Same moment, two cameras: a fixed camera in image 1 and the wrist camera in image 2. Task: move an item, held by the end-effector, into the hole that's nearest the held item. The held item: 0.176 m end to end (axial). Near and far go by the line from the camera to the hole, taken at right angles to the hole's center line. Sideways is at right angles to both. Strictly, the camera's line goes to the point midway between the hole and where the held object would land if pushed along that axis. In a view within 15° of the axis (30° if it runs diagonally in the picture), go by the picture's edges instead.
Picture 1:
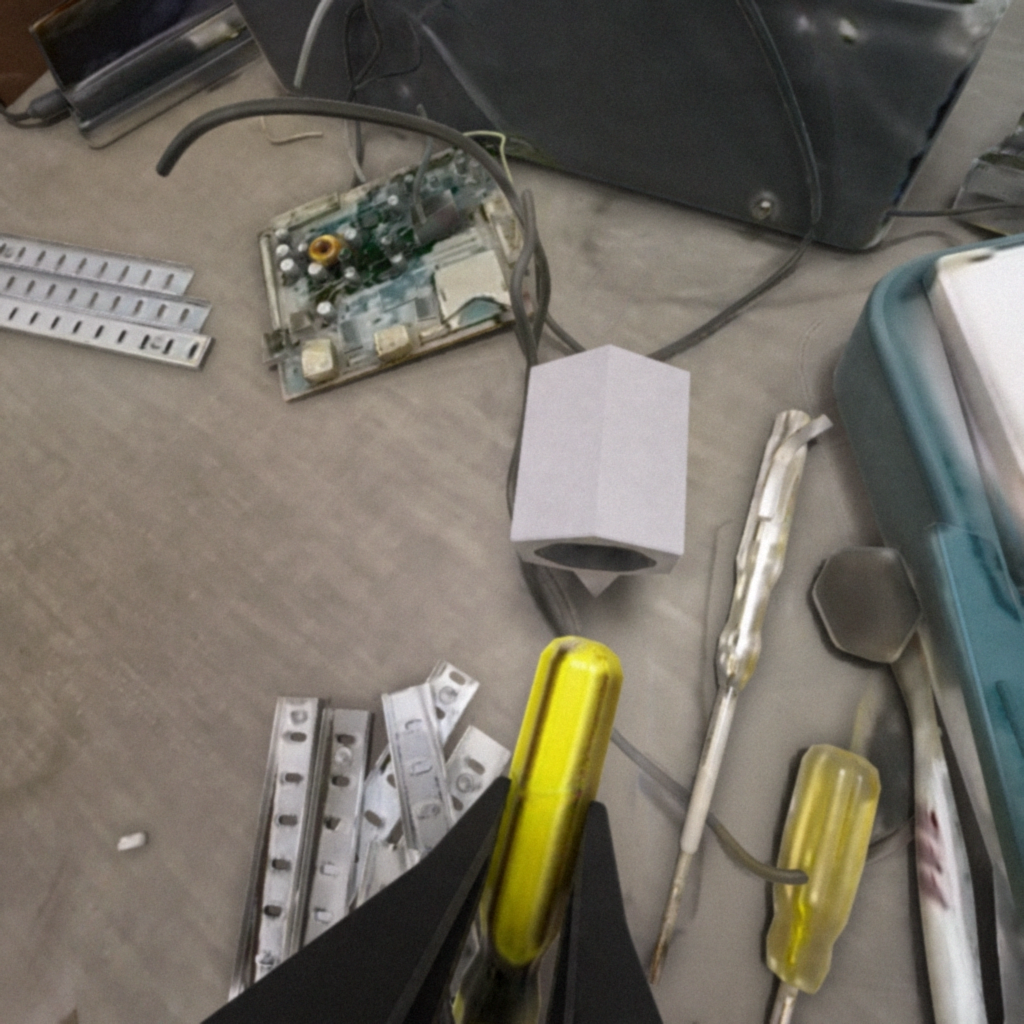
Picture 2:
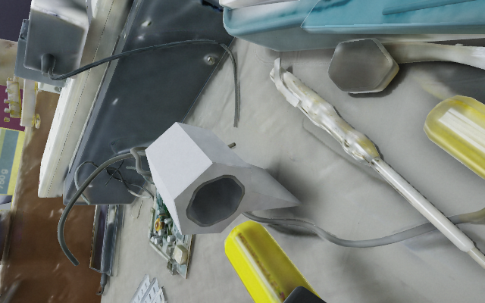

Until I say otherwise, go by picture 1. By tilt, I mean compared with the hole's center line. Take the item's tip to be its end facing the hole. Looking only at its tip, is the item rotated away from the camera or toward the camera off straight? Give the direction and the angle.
Toward the camera, 11°

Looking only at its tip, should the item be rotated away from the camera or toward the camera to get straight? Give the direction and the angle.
Away from the camera, 11°

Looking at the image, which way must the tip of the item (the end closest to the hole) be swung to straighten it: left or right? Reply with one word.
left
